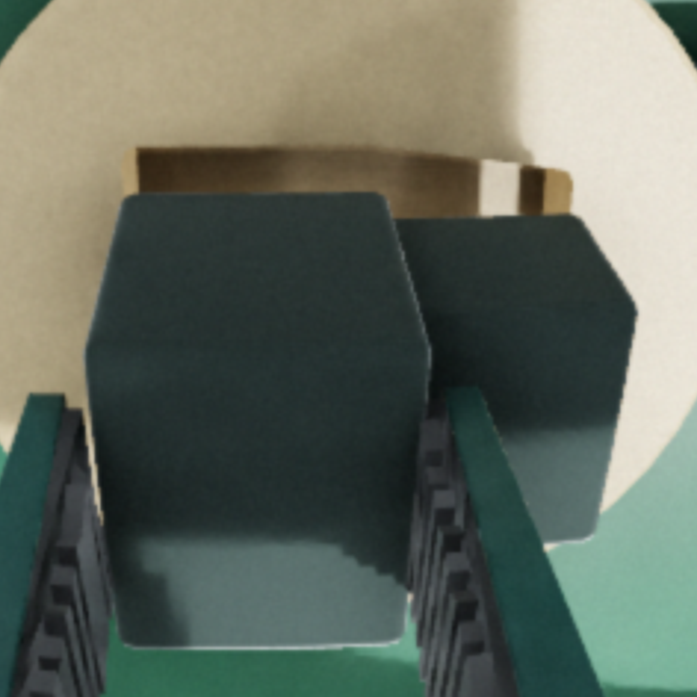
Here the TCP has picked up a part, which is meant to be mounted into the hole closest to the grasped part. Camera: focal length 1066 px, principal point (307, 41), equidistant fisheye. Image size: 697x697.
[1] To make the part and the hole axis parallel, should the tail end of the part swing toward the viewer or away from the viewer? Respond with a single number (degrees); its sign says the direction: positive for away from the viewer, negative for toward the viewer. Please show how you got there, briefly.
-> Leading end at (352, 336)
30 mm back along its center line: (375, 471)
If it were straight, that would be at (371, 455)
The difference has a component of 17.2 px away from the viewer
At about 6.96 px/mm, that's 17.2 / 6.96 = 2.5 mm
Its tail end leans asin(2.5 / 30) = 5° that way, so its leading end points toward the viewer
Answer: -5

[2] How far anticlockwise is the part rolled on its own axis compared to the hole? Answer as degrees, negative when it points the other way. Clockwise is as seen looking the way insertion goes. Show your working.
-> Across its leading end, its midline runs from (130, 337) to (566, 326)
Matched to the hole, that would run from (130, 339) to (566, 325)
So it's rolled about 1° clockwise
Answer: -1

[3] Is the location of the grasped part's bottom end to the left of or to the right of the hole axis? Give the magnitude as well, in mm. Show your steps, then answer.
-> Leading end at (352, 336), hole at (350, 303)
Gap along the axis ≈ 11.0 mm
Pushed straight in, it lands at (347, 302)
Its miss has a component of 2.7 px to the left
Scale that way ≈ 6.72 px/mm
Offset = 2.7 / 6.72 = 0.4 mm
Answer: left, 0.4 mm

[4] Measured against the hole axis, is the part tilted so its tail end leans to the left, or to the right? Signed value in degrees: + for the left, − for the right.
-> 0

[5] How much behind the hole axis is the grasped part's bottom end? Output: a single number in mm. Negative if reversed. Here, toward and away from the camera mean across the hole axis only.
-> -0.2

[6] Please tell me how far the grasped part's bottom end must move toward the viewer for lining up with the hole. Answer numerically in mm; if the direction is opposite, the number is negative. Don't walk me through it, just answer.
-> -0.2

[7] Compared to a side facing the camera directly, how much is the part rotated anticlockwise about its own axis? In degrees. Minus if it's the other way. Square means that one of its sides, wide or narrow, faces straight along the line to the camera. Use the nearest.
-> -10
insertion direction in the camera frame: [-0.03, -0.20, 0.98]
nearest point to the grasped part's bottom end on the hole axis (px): (355, 337)
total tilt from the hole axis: 5°
